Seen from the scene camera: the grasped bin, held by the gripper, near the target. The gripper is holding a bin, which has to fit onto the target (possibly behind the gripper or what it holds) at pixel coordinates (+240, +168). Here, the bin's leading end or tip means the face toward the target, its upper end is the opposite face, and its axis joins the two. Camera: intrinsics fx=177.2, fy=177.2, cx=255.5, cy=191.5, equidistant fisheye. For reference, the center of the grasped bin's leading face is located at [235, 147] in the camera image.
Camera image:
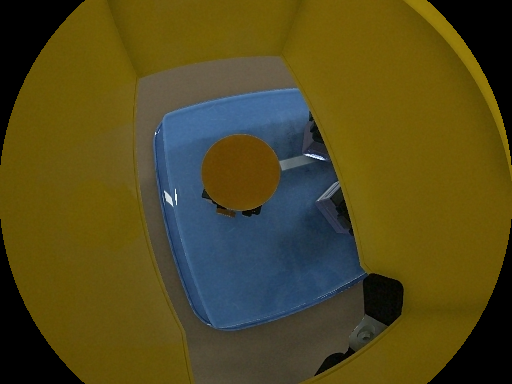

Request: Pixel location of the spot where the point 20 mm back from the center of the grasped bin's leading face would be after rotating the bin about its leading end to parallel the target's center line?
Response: [234, 121]
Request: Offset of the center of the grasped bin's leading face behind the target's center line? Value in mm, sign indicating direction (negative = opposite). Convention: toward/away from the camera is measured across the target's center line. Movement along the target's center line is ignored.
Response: 6
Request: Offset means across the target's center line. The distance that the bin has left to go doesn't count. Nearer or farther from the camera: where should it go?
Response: nearer
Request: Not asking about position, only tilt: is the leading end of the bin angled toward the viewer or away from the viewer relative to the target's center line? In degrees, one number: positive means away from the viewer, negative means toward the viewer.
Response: -1
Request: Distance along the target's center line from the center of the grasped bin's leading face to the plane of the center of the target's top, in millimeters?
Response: 12 mm
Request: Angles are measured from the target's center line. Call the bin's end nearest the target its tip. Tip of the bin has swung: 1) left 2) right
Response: 1
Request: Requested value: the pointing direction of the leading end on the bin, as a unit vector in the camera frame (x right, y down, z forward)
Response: [-0.17, 0.18, 0.97]
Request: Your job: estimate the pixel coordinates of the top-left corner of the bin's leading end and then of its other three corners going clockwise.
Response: [124, 73], [288, 48], [374, 257], [163, 335]
